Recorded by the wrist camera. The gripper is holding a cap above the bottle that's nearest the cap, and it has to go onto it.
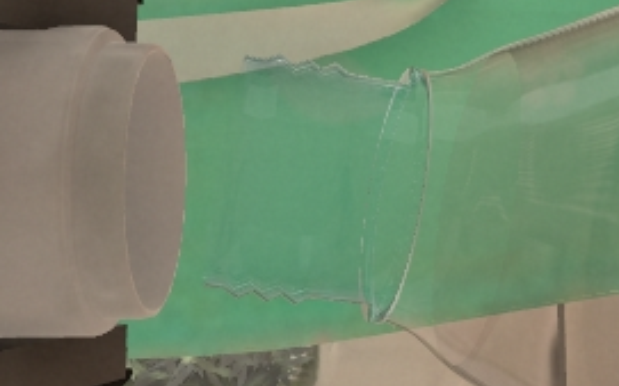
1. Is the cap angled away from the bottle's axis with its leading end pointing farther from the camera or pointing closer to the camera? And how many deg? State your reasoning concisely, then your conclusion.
If it were straight, the cap would be seen about 89° from end-on
It's seen about 102° from end-on
Its rear end leans 102 - 89 = 13° farther from the camera, so its leading end points closer to the camera
Answer: closer, 13°

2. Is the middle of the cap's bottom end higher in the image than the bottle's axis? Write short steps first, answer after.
Leading end at (157, 179), bottle at (245, 172)
Gap along the axis ≈ 8.6 mm
Pushed straight on, it lands at (241, 191)
Its miss has a component of 18.9 px down in the image
Scale that way ≈ 9.28 px/mm
Offset = 18.9 / 9.28 = 2.0 mm
Answer: no

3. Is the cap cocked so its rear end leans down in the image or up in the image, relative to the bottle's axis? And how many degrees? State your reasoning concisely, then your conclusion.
Leading end at (157, 179)
10 mm back along its center line: (56, 180)
If it were straight, that would be at (54, 165)
The difference has a component of 14.9 px down in the image
At about 9.71 px/mm, that's 14.9 / 9.71 = 1.5 mm
Its rear end leans asin(1.5 / 10) = 9° that way, so its leading end points up in the image
Answer: down, 9°

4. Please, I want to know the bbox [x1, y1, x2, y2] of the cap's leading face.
[121, 42, 187, 317]
